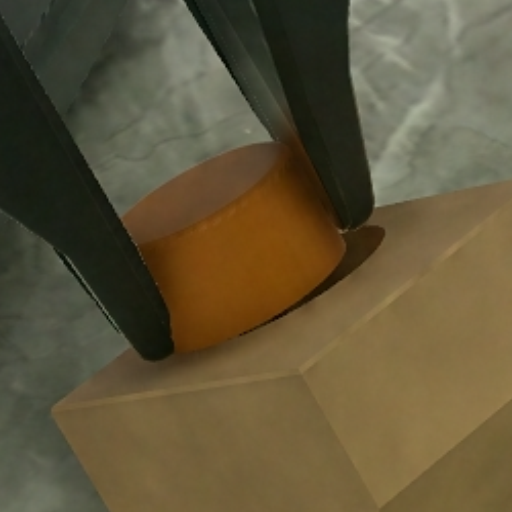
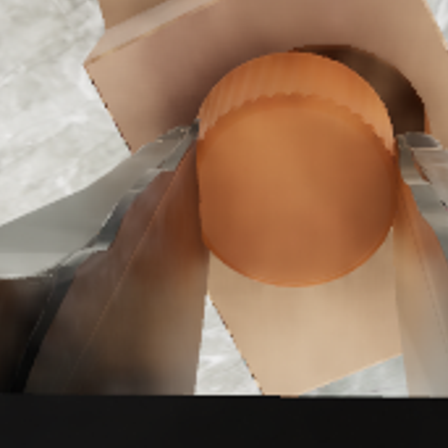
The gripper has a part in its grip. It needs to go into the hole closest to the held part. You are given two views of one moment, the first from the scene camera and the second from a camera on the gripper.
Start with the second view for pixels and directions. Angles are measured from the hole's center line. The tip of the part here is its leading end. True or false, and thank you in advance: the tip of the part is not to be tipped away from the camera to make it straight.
False

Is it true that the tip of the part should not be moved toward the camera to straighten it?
Yes

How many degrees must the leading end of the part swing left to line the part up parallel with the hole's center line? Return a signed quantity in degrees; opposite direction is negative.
-1
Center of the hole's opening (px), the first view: [287, 284]
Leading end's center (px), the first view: [250, 293]
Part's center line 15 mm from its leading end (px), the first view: [196, 196]
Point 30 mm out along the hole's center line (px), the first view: [174, 89]
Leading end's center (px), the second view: [292, 146]
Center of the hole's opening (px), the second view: [326, 144]
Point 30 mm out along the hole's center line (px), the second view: [329, 230]
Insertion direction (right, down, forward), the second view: [0.11, -0.26, 0.96]
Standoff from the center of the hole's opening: 1.6 mm
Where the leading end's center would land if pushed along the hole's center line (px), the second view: [292, 143]
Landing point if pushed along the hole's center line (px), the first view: [256, 303]

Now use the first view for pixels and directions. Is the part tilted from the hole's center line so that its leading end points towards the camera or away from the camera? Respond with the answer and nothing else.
Away

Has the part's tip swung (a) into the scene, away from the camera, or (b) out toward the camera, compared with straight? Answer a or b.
a

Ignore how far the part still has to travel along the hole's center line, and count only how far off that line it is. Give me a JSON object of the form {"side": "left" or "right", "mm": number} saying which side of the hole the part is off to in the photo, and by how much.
{"side": "left", "mm": 4.8}

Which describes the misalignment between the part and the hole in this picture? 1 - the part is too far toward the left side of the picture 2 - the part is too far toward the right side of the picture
1

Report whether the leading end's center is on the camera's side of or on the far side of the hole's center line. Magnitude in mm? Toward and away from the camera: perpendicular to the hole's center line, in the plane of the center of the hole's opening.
Camera's side, 0.4 mm
